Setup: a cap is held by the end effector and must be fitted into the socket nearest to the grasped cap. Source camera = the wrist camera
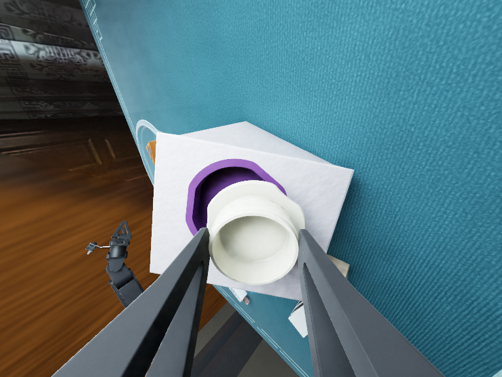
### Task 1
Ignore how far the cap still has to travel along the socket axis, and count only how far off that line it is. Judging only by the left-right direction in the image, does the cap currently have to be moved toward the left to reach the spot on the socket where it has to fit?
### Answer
Yes

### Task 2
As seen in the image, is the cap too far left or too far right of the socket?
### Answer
Too far right

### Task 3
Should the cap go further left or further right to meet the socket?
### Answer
left

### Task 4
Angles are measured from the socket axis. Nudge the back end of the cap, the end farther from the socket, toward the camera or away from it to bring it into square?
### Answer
Toward the camera
